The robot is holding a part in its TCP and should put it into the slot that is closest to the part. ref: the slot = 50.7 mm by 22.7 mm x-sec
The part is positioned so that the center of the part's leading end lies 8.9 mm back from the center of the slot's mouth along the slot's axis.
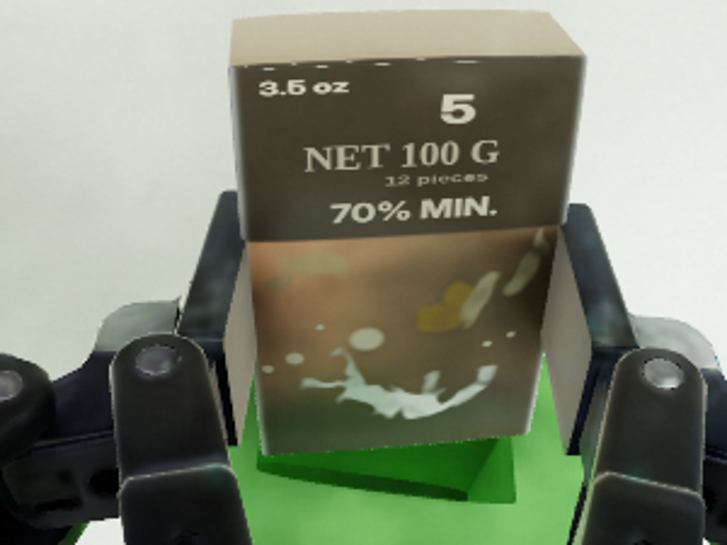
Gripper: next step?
Tilt the part's tail end 13 degrees right and 5 degrees closer to the camera, pivoting on its leading end. Turn it 8 degrees clockwise, as seen from its tail end. Shift the part 2 mm right and 1 mm closer to the camera. Then push it straight in.
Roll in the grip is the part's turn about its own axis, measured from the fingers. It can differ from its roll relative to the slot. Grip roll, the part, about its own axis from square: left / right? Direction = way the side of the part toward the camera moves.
Right
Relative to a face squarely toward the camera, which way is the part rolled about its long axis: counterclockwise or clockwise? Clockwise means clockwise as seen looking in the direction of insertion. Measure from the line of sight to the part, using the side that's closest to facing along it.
Counterclockwise
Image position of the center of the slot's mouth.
(390, 443)
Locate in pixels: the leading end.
(391, 409)
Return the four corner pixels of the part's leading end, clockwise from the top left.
(259, 381), (505, 363), (530, 436), (262, 458)
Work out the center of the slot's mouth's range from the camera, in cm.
17.3 cm
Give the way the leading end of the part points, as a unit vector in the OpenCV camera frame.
[0.00, 0.82, 0.58]
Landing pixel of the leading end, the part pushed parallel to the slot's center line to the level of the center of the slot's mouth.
(381, 435)
